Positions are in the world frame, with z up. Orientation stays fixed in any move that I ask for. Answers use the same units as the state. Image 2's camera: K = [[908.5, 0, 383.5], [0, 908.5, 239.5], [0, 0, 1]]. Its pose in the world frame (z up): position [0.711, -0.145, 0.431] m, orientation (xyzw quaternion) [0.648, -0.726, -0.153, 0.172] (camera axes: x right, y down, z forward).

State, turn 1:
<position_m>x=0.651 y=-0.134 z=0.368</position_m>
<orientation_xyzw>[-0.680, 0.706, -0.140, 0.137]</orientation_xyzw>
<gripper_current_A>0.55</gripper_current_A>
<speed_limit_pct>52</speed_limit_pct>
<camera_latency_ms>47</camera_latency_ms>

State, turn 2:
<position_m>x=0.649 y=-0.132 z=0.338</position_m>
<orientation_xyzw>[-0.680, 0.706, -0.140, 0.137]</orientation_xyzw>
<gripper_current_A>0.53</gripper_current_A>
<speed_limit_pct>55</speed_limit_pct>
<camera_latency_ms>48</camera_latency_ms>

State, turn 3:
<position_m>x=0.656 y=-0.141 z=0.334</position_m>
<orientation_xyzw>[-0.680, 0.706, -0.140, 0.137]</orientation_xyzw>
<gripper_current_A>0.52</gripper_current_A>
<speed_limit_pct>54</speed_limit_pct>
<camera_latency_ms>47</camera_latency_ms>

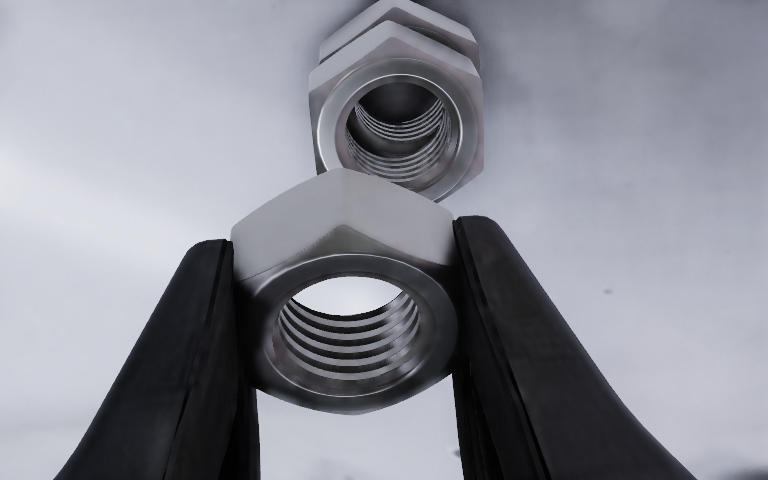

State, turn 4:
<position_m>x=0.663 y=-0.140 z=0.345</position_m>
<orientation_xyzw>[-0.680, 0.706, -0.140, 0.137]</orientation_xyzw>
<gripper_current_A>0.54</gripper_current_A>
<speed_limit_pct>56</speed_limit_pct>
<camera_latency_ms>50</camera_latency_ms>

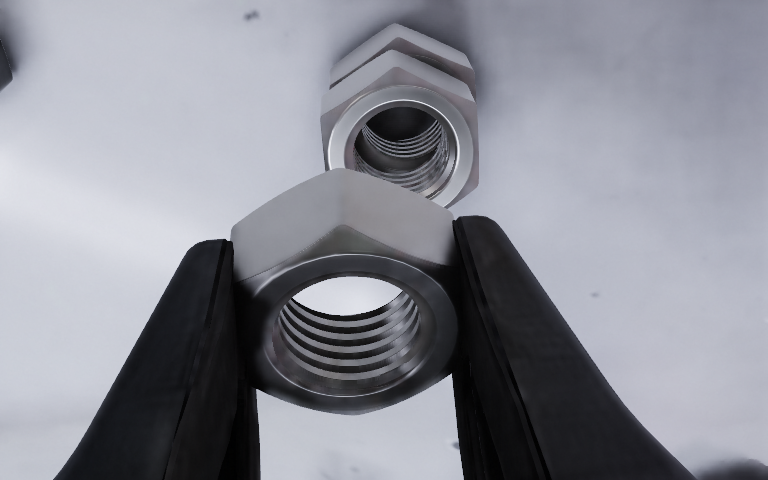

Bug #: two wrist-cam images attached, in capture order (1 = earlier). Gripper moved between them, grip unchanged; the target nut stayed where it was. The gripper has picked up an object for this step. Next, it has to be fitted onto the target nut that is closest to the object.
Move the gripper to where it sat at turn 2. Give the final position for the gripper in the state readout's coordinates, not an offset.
x=0.649 y=-0.132 z=0.338
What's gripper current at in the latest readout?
0.54 A
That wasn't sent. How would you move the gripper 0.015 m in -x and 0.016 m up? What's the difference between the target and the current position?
x=-0.015 y=0.000 z=0.016
